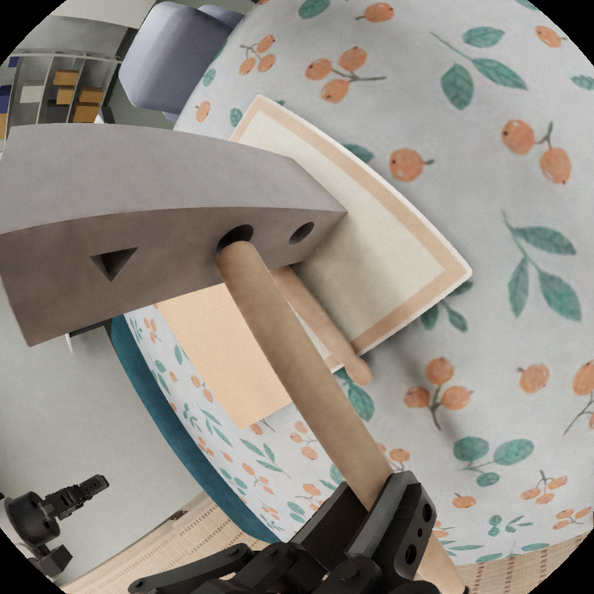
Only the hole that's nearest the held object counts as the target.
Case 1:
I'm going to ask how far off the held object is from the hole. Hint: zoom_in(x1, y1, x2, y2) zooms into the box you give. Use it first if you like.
zoom_in(180, 180, 400, 400)
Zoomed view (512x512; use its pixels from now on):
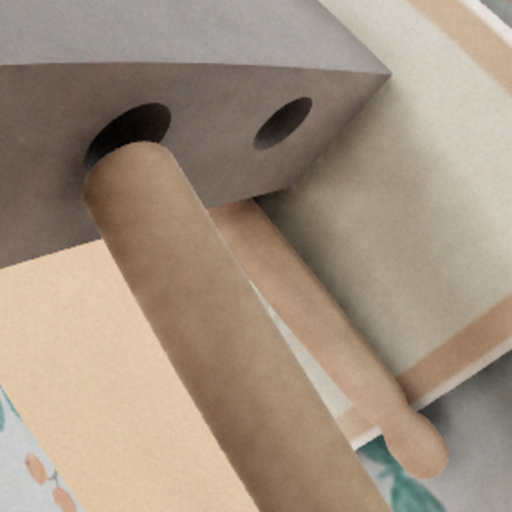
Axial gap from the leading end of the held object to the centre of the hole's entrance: 1.7 mm
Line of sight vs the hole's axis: 61.5°
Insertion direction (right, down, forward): [-0.62, -0.77, 0.18]
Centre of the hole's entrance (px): (128, 141)
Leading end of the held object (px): (118, 160)
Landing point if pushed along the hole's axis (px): (112, 153)
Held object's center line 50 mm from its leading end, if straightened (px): (307, 404)
